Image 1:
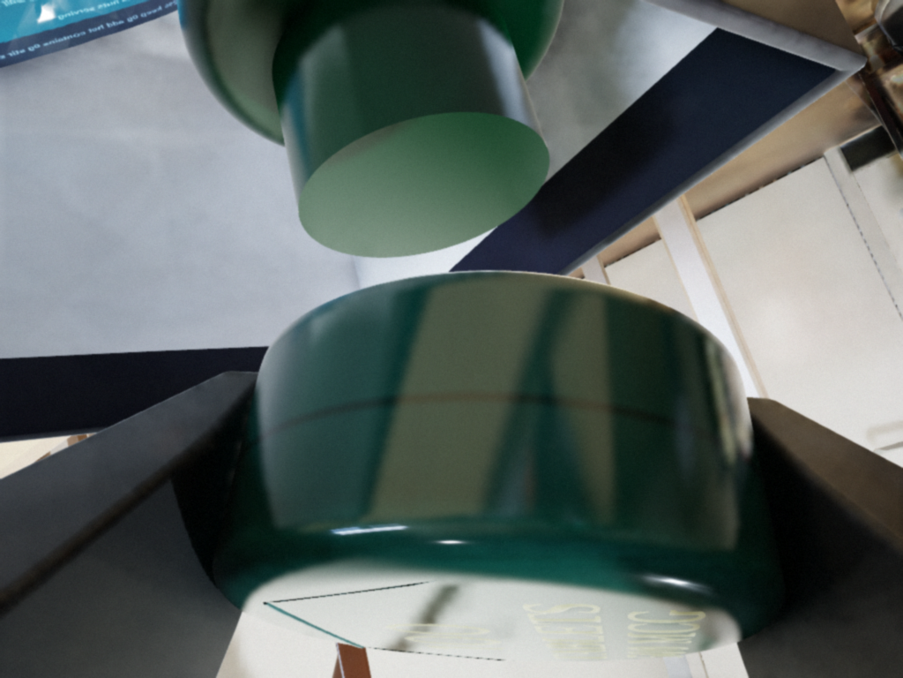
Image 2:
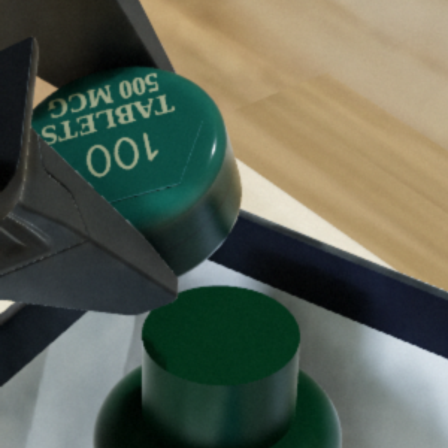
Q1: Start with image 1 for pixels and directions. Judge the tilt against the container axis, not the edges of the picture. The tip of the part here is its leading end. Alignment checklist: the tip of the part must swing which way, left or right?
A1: left
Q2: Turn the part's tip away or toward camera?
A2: toward
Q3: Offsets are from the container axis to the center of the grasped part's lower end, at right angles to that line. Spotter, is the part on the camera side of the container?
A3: Yes
